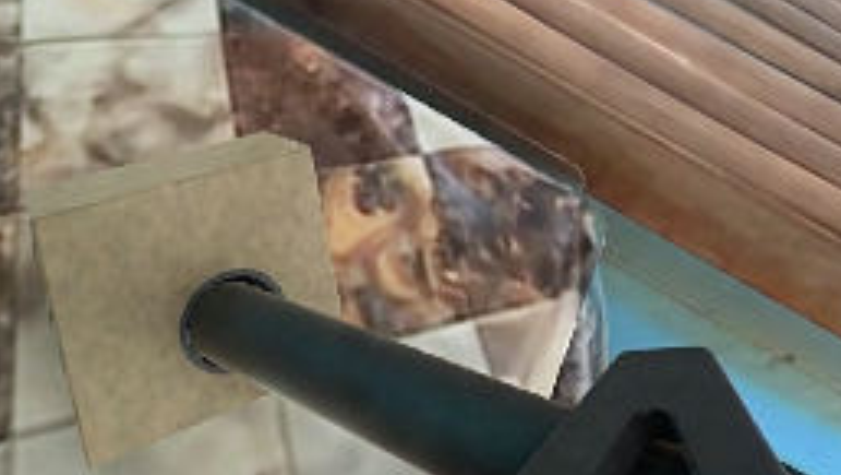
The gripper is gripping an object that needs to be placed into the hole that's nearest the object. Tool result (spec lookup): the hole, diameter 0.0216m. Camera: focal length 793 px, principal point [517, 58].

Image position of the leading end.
[225, 319]

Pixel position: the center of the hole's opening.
[235, 321]

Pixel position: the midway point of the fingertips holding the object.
[679, 398]

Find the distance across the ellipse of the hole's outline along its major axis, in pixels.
102

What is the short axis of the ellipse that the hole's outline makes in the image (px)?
84

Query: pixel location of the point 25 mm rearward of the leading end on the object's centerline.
[286, 347]

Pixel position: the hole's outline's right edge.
[281, 313]

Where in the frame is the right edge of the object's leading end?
[259, 309]

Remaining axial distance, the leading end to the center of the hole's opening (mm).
5.2 mm

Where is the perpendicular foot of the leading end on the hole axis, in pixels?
[240, 328]

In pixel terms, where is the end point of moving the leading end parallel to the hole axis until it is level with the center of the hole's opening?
[219, 313]

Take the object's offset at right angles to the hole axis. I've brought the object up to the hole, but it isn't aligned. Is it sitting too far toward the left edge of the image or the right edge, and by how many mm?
The left edge, 3.5 mm

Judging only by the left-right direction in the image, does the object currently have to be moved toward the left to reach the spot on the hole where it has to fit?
No

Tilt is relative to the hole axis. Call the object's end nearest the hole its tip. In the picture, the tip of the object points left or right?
left

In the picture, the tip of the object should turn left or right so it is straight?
right

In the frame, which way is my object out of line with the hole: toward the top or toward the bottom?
top
